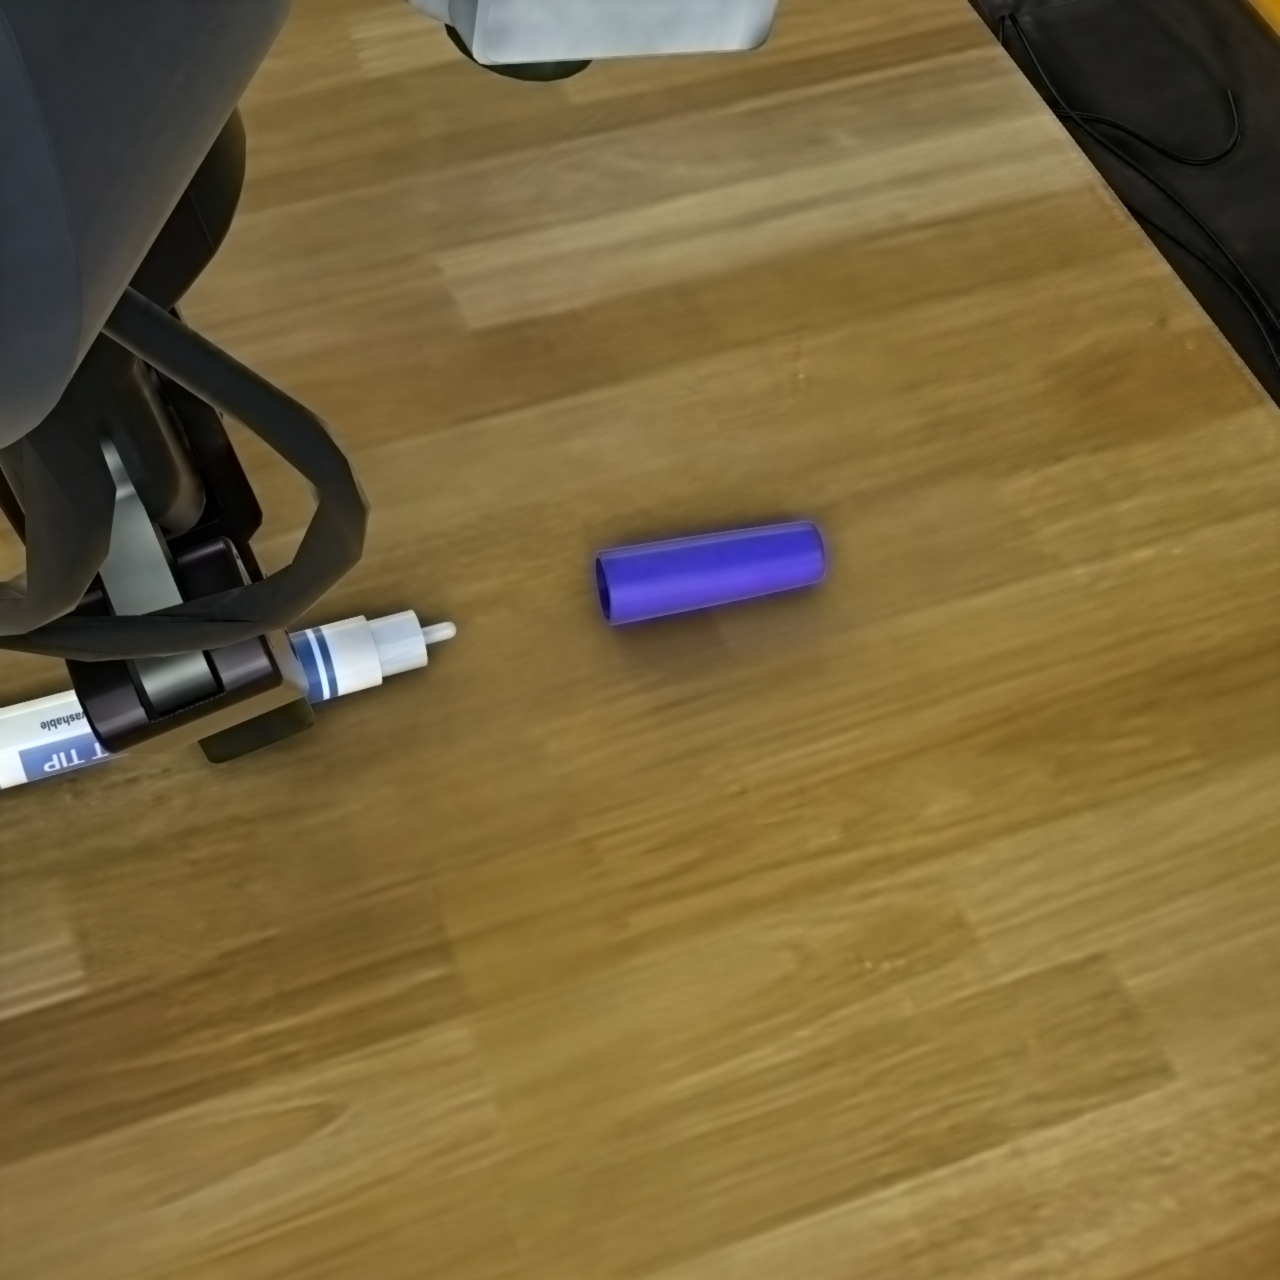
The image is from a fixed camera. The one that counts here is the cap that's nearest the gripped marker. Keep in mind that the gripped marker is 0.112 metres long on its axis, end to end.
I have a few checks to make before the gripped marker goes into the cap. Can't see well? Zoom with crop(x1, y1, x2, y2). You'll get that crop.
crop(250, 380, 730, 860)
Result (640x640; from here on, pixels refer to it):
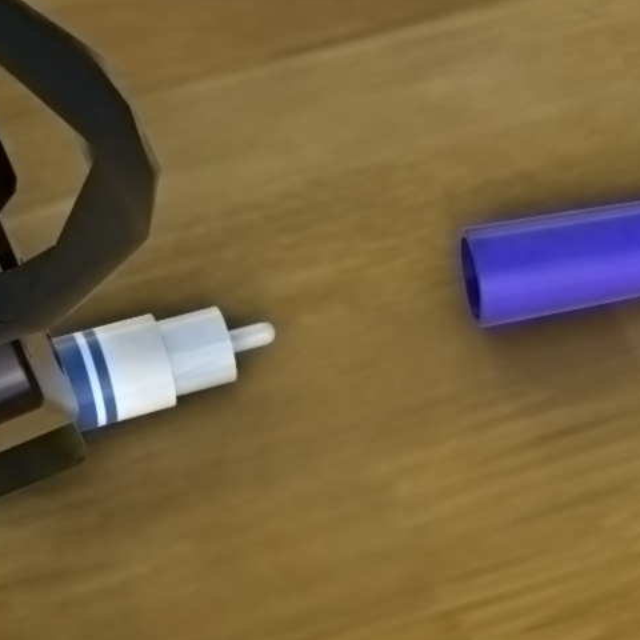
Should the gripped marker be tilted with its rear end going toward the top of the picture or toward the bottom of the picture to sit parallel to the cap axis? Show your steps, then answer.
Leading end at (275, 330)
20 mm back along its center line: (144, 365)
If it were straight, that would be at (141, 354)
The difference has a component of 11.2 px toward the bottom of the picture
At about 6.8 px/mm, that's 11.2 / 6.8 = 1.6 mm
Its rear end leans asin(1.6 / 20) = 5° that way, so its leading end points toward the top of the picture
Final answer: Up
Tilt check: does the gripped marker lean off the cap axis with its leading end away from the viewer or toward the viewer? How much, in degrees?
Away, 6°
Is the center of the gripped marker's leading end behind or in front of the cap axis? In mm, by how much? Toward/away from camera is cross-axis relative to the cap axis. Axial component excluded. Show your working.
Leading end at (275, 330), cap at (470, 278)
Gap along the axis ≈ 30.2 mm
Pushed straight in, it lands at (472, 295)
Its miss has a component of 1.4 px away from the viewer
Scale that way ≈ 0.99 px/mm
Offset = 1.4 / 0.99 = 1.4 mm
Final answer: Behind, 1.4 mm
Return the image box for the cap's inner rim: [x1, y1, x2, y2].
[461, 236, 480, 319]
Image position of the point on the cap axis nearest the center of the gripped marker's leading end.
(272, 313)
